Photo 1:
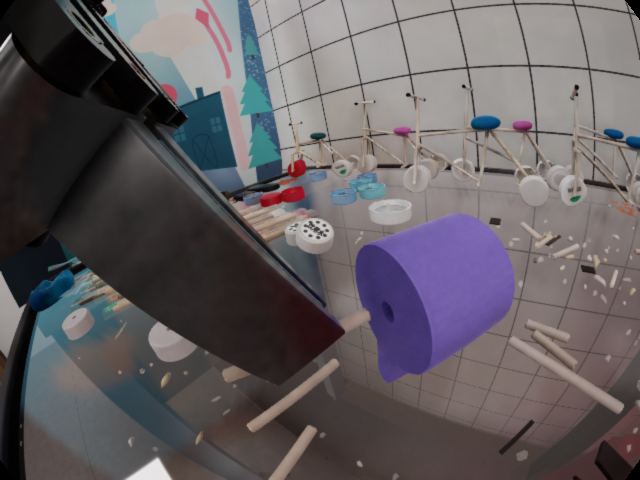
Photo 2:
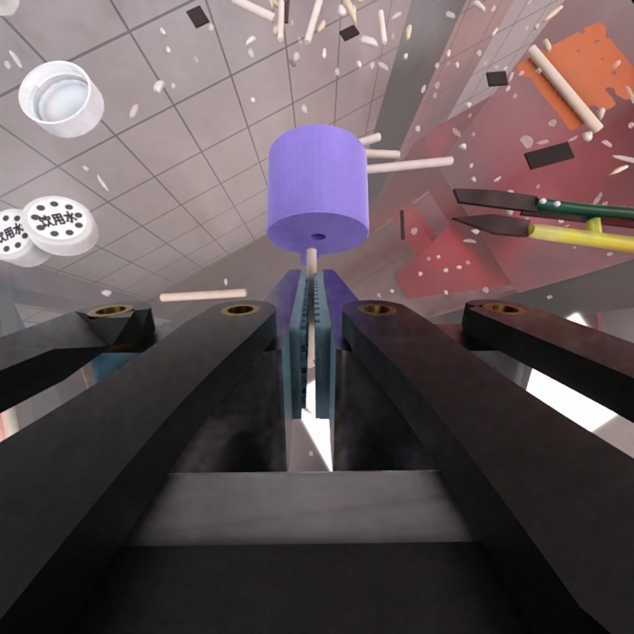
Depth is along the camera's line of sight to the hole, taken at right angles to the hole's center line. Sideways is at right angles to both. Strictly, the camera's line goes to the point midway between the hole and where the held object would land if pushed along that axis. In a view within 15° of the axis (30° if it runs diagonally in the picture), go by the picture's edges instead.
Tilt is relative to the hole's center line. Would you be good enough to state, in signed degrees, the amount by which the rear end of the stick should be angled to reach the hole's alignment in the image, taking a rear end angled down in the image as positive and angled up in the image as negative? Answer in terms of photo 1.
-4°
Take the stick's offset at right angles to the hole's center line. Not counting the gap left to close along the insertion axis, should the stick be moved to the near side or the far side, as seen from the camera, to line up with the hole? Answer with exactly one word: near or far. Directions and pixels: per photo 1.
near
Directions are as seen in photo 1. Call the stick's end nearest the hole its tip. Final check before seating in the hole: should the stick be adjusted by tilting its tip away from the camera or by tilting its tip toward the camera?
It should be adjusted by tilting its tip 4° away from the camera.
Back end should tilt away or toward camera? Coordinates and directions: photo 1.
toward
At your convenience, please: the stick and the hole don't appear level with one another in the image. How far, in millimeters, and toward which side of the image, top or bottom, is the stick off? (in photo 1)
Toward the top, 1.9 mm
